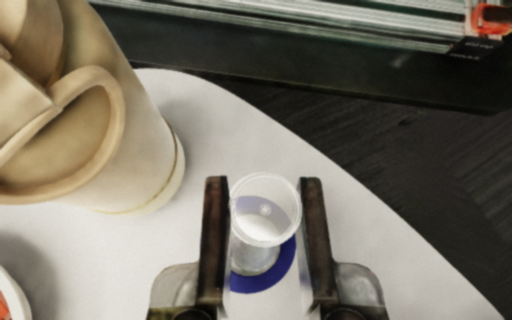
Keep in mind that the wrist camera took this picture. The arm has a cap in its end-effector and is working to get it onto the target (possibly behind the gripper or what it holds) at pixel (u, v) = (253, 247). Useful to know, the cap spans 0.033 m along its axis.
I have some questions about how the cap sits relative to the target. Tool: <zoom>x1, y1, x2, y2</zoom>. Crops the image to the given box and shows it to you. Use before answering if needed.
<zoom>140, 100, 360, 320</zoom>
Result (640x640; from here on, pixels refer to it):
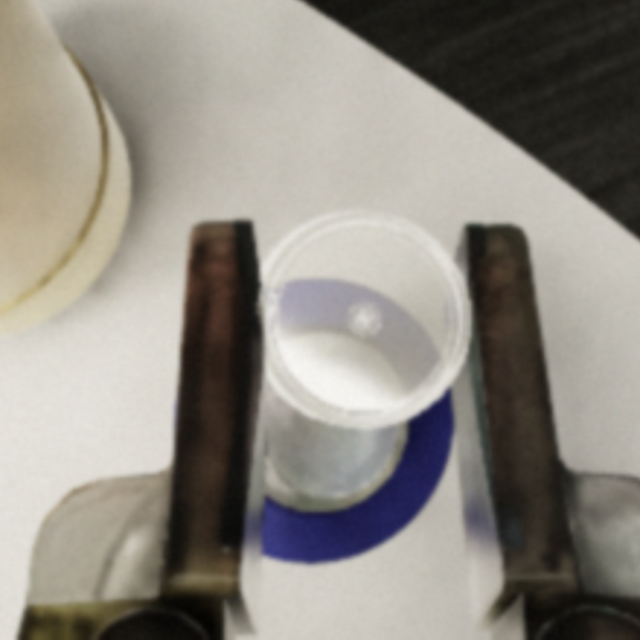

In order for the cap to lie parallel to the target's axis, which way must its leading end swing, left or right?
Left

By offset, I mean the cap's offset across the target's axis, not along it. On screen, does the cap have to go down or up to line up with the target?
Down

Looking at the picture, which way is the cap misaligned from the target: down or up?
Up

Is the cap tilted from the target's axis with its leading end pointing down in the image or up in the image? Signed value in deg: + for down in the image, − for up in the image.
-4

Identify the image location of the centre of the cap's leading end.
(354, 316)

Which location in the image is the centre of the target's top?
(331, 429)

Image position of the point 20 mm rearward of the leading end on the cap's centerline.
(360, 317)

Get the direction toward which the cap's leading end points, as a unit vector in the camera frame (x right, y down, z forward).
[-0.01, 0.14, 0.99]

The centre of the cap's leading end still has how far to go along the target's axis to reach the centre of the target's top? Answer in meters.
Unclear from nearly end-on: probably 0.0000 to 0.0070 m. A side view would help.

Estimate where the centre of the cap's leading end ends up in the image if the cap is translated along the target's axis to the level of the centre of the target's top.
(353, 318)

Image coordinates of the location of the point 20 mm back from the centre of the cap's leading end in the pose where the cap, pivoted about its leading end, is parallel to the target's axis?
(369, 304)
